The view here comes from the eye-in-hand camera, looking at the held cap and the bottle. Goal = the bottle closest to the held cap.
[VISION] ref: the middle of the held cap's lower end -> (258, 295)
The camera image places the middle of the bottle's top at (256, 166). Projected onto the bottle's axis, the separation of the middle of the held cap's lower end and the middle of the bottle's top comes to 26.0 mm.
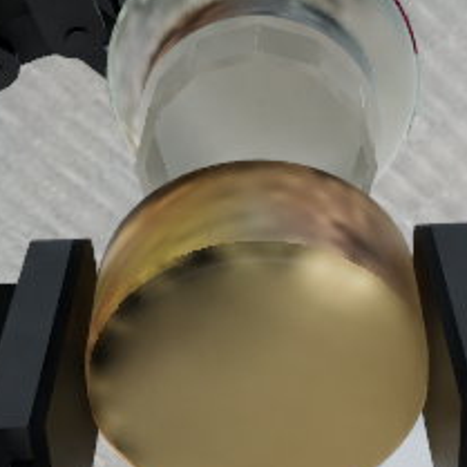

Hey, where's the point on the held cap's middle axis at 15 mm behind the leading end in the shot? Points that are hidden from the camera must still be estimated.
(259, 370)

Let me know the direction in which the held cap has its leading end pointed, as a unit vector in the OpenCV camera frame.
[-0.08, -0.53, 0.84]

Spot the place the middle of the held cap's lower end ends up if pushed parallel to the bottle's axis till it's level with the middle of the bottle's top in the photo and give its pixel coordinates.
(263, 212)

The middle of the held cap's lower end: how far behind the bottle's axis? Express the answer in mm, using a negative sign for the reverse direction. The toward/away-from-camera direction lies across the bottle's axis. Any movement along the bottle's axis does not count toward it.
7.1

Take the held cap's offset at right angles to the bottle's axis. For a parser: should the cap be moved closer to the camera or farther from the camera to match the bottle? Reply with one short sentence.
It should be moved closer to the camera.

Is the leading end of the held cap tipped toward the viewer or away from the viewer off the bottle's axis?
toward

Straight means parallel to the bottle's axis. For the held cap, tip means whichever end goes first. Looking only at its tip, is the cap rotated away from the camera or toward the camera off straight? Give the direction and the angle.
Toward the camera, 8°

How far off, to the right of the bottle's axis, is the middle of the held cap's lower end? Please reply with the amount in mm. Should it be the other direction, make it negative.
1.4

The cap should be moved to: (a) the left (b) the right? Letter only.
a
